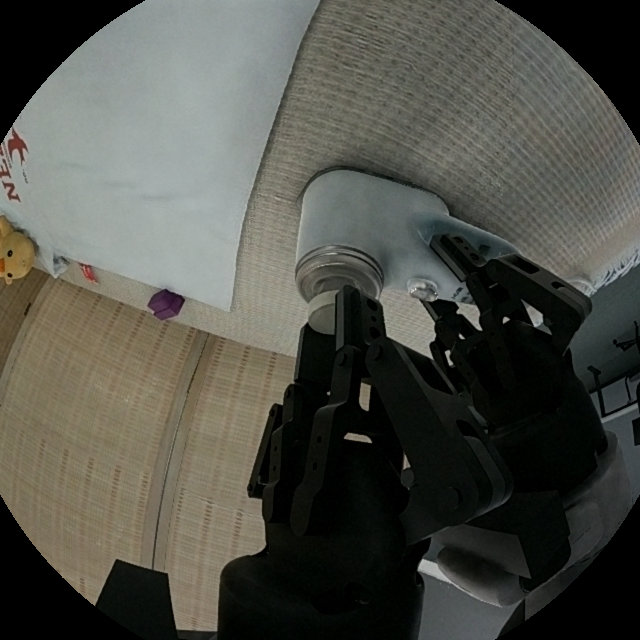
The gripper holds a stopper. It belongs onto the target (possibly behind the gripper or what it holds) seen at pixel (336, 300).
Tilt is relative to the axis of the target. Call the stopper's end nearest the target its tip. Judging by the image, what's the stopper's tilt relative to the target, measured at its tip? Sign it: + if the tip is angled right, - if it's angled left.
-11°
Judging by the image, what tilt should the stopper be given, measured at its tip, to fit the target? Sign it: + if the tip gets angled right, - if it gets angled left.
11°
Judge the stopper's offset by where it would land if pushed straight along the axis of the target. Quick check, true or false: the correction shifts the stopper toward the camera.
False
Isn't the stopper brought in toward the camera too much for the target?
Yes
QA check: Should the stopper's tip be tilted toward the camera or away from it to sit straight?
The tip should be tilted 3° toward the camera.
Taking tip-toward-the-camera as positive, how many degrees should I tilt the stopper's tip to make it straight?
3 degrees
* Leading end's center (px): (334, 308)
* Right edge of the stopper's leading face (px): (360, 307)
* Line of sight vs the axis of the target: 53 degrees
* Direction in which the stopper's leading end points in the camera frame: [-0.06, -0.82, 0.57]
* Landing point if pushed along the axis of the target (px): (335, 297)
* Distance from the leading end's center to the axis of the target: 3 mm
